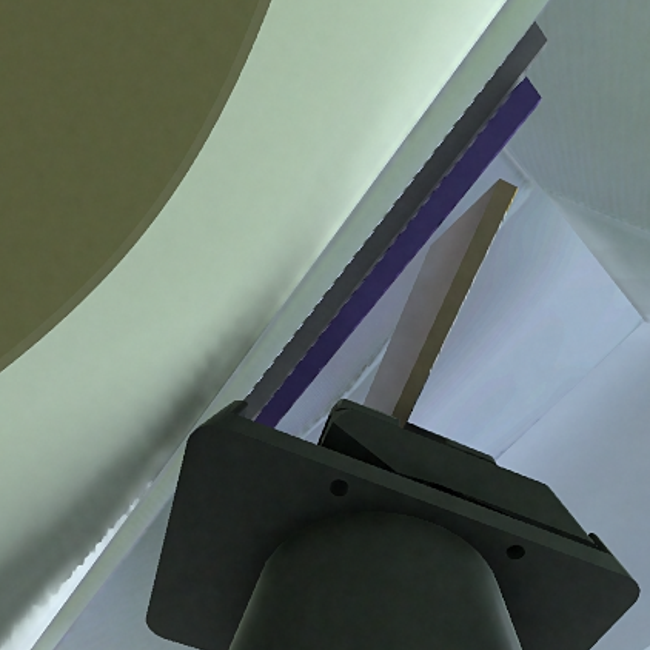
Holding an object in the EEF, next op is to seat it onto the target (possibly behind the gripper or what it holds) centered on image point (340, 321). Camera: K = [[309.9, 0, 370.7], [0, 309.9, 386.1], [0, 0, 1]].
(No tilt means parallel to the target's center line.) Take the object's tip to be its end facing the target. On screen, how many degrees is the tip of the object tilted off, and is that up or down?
16°, down

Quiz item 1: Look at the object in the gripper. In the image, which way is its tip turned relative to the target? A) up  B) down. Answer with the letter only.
B

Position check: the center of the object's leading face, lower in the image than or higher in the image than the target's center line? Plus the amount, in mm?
lower, 19.4 mm

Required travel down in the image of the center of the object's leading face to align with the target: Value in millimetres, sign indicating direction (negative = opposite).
-19.4

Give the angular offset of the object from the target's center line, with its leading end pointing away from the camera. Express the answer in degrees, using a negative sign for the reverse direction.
11

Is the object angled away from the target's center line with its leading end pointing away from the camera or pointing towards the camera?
away

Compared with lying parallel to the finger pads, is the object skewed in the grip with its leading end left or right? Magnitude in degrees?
Can't tell exactly from this view: probably between 114 degrees left and 85 degrees left. I'd look again from closer, or from another side.
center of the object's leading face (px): [379, 390]
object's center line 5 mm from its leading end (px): [386, 393]
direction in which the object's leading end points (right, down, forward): [-0.93, -0.37, -0.08]
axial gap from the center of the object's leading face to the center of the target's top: 47.3 mm
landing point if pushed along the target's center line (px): [321, 346]
